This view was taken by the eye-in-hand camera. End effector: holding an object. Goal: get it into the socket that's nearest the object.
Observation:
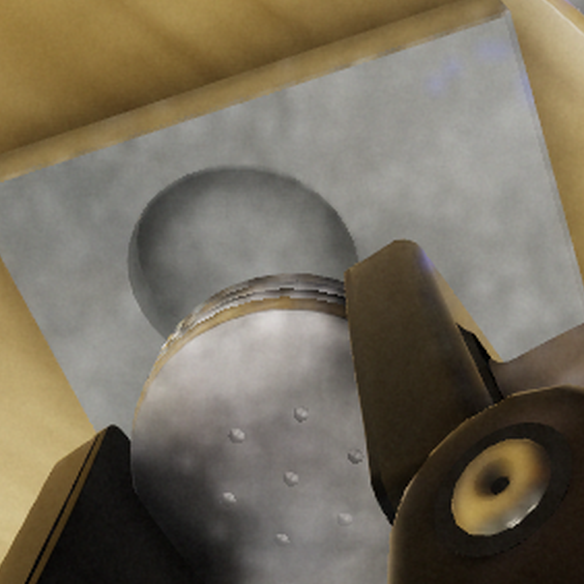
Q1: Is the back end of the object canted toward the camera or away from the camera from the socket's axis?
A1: toward
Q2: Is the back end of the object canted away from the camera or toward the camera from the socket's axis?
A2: toward
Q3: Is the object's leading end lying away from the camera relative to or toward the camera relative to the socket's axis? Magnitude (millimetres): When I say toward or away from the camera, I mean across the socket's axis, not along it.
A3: 10.1 mm toward
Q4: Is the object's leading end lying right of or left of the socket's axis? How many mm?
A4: 9.2 mm right
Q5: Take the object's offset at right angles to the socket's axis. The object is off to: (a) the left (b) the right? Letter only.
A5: b
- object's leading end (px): [295, 419]
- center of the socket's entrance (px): [242, 272]
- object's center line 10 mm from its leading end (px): [292, 474]
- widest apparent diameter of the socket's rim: 233 px
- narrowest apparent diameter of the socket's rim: 202 px
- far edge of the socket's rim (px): [229, 368]
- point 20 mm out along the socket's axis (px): [224, 351]
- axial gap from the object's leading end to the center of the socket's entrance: 42.7 mm
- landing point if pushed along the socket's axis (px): [310, 224]
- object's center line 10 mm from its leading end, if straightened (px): [290, 496]
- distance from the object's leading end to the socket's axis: 13.6 mm
